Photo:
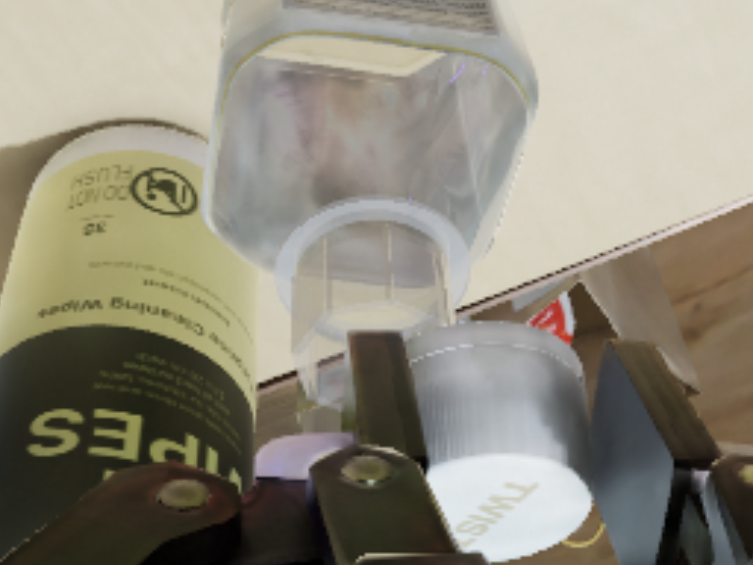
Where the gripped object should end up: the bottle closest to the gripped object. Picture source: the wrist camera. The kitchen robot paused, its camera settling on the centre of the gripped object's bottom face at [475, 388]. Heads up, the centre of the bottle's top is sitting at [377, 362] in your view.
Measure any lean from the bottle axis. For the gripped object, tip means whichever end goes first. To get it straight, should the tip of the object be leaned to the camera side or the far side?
Lean it 7° to the far side.

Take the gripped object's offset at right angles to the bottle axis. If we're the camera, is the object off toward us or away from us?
toward us

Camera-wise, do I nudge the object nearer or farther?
farther

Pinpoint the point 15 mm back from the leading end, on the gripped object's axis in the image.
[484, 474]

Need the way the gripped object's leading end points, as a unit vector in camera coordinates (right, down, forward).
[0.00, -0.73, 0.68]

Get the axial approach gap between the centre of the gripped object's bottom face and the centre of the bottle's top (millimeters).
10.2 mm

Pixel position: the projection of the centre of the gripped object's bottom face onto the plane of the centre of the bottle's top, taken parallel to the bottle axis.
[468, 340]

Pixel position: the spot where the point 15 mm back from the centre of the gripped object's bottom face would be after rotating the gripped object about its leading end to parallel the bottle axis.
[484, 465]

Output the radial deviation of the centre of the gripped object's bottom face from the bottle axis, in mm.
14.6 mm
